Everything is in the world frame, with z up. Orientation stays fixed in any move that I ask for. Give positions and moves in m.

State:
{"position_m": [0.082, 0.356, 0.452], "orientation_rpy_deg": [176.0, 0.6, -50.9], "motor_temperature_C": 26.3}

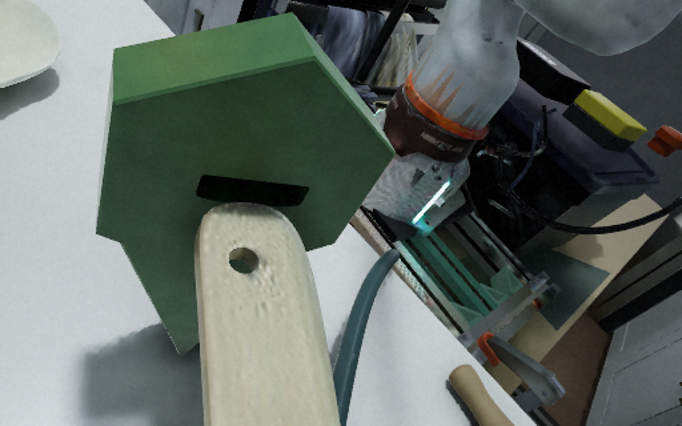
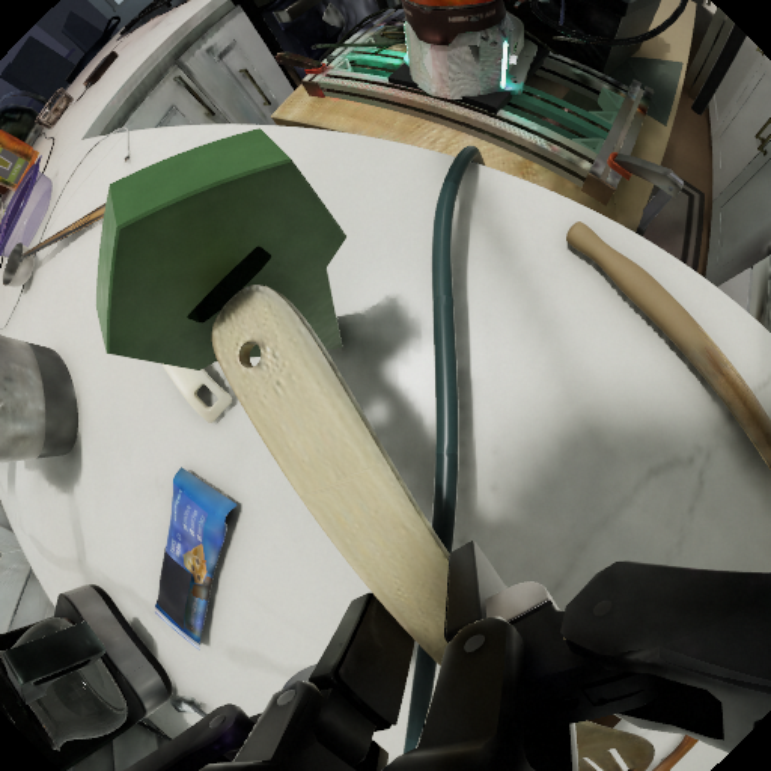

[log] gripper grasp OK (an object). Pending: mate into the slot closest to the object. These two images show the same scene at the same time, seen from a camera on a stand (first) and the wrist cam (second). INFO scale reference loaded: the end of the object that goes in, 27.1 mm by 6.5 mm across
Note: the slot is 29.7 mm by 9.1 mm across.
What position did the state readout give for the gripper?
[0.082, 0.356, 0.452]
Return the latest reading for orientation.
[176.0, 0.6, -50.9]
